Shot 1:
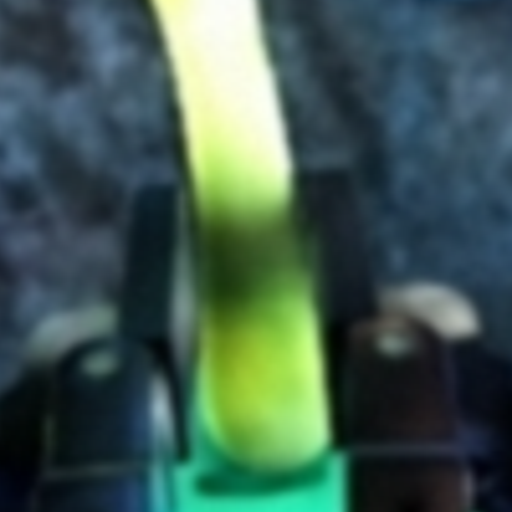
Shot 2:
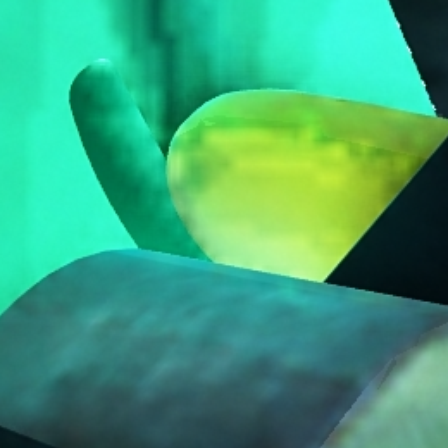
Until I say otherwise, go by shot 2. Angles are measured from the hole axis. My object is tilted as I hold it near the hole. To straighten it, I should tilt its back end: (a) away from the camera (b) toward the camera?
a
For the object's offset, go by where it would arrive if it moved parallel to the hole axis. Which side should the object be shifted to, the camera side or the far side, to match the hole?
The camera side, 5 mm.
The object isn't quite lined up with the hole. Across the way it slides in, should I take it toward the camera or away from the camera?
toward
